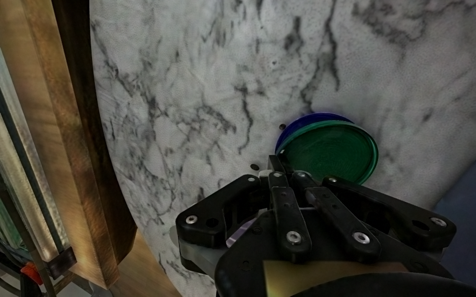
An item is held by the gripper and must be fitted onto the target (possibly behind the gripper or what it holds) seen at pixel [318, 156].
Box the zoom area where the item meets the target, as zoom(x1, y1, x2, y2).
zoom(240, 60, 400, 220)
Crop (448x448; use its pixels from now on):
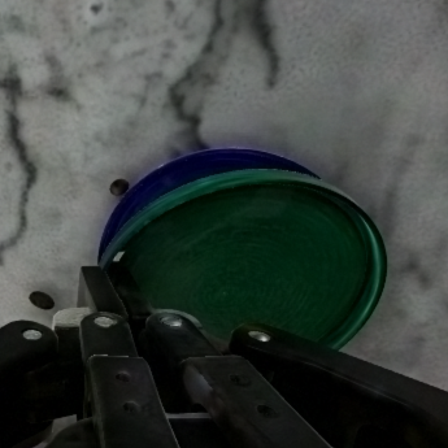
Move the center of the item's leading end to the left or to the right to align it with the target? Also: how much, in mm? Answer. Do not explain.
0.5 mm left
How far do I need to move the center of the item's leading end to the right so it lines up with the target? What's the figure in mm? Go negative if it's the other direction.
-0.5
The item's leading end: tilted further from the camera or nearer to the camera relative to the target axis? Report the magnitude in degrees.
18.1° nearer
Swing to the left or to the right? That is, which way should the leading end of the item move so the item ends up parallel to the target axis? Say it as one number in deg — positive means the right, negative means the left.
7.1
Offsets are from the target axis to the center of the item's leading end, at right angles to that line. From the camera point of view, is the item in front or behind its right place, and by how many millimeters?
In front, 1.2 mm
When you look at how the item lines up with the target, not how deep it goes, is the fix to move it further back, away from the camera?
Yes
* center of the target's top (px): [219, 271]
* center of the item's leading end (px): [224, 288]
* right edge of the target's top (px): [364, 248]
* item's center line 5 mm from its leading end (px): [228, 298]
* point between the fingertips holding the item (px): [99, 293]
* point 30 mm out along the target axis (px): [226, 306]
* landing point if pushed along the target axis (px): [220, 268]
